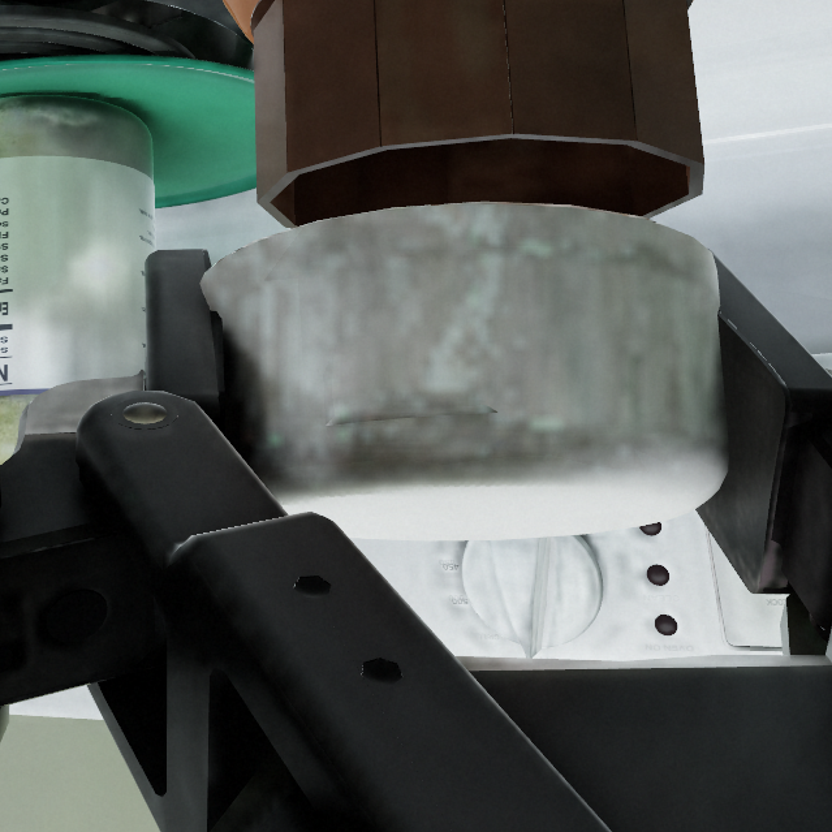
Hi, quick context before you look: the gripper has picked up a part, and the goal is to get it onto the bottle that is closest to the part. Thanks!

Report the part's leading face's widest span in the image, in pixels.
518
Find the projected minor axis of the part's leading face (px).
148
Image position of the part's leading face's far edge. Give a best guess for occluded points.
(454, 349)
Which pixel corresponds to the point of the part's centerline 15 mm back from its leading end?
(458, 425)
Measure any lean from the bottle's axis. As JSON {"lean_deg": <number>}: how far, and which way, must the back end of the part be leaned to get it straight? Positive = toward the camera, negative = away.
{"lean_deg": -6}
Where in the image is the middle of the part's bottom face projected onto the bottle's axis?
(482, 285)
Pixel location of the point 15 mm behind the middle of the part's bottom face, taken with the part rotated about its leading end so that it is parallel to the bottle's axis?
(455, 427)
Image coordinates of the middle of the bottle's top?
(477, 199)
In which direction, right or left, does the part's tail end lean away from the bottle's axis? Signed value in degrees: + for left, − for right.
-1
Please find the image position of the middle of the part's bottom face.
(448, 286)
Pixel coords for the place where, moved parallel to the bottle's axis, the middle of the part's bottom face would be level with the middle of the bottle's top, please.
(443, 201)
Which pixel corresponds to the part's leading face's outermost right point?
(714, 272)
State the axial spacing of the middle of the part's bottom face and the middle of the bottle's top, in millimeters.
10
